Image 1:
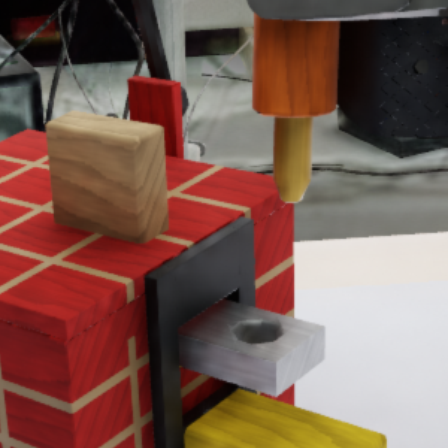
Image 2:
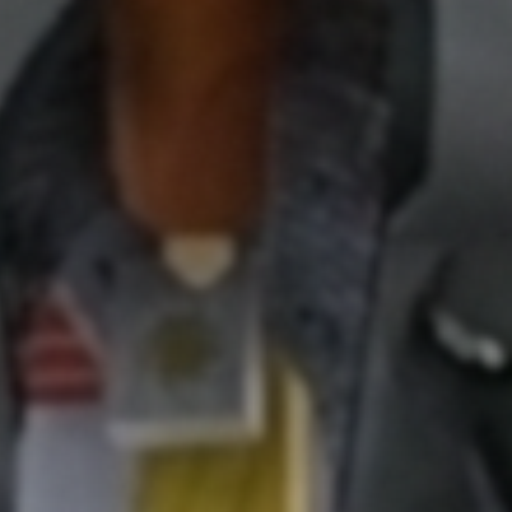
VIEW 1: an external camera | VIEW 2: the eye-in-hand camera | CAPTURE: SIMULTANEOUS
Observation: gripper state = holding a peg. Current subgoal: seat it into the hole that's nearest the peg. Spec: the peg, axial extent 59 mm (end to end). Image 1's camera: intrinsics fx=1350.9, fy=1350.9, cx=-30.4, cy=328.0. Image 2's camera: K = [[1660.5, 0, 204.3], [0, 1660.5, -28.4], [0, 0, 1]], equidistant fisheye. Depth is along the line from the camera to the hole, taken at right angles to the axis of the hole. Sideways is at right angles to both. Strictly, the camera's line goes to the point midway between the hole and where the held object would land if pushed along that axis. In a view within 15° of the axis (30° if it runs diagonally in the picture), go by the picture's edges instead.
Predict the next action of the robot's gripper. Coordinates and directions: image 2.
Swing the peg's rear end 12.8° left, pivoting on its lower end. Move the peg 0.56 cm left and 0.55 cm away from the camera. Then guide it straight in.
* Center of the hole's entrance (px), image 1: (257,331)
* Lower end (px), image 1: (291,201)
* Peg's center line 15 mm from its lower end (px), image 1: (293,113)
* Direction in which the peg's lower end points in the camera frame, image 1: [0.03, 0.97, 0.26]
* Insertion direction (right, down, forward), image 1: [0.11, 0.89, 0.45]
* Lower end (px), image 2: (198,270)
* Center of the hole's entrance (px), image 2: (176,345)
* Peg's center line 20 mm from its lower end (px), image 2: (197,150)
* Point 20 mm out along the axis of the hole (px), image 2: (131,265)
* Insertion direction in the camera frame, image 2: [0.21, 0.59, 0.78]
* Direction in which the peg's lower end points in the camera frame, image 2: [0.00, 0.66, 0.75]
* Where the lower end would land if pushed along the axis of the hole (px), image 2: (243,361)
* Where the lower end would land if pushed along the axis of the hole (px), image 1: (292,317)
